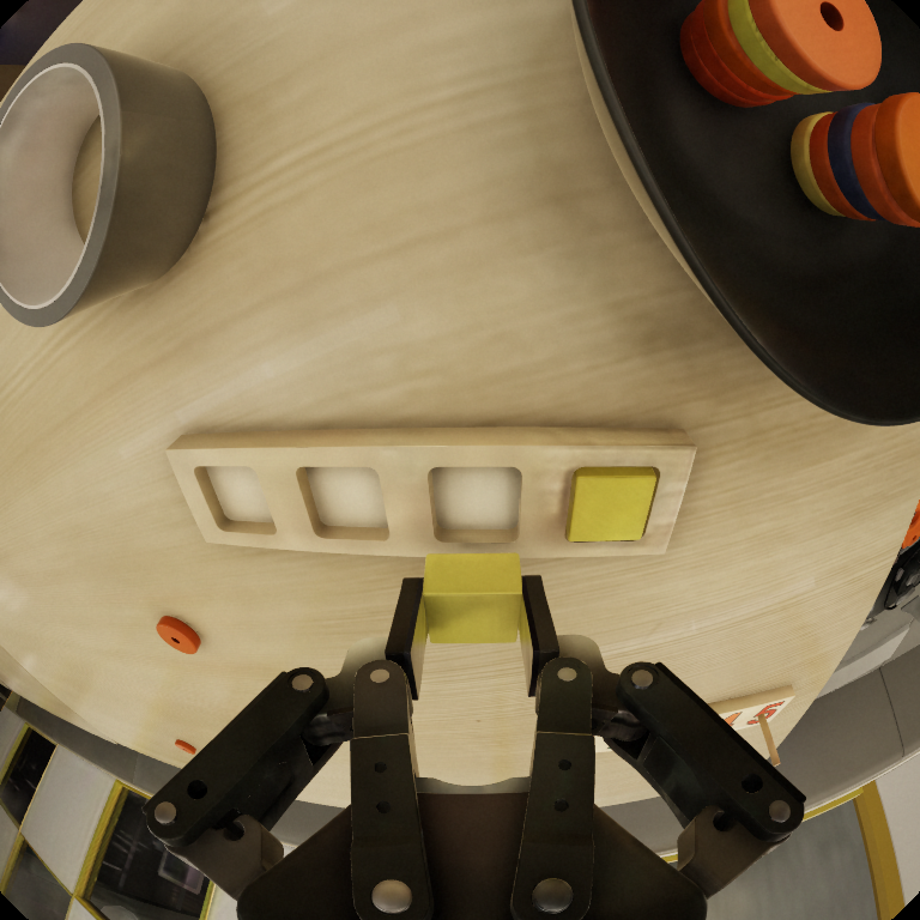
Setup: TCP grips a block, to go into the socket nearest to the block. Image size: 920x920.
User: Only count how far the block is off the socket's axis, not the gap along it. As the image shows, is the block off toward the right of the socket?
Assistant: Yes
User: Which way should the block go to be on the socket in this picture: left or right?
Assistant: left
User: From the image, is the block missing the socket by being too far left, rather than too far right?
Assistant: No
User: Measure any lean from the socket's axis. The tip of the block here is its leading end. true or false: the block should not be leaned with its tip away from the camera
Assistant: false
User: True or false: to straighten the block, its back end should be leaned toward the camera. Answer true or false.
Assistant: true
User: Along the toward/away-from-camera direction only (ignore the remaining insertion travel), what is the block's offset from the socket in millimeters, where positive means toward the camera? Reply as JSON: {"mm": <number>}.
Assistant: {"mm": -14.5}
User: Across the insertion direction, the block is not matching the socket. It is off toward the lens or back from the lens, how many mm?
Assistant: Back from the lens, 14.5 mm.
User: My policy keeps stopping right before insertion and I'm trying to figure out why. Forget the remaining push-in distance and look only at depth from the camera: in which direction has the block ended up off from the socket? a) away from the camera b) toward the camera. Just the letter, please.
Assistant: a
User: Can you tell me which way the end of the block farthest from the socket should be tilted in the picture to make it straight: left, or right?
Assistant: Left
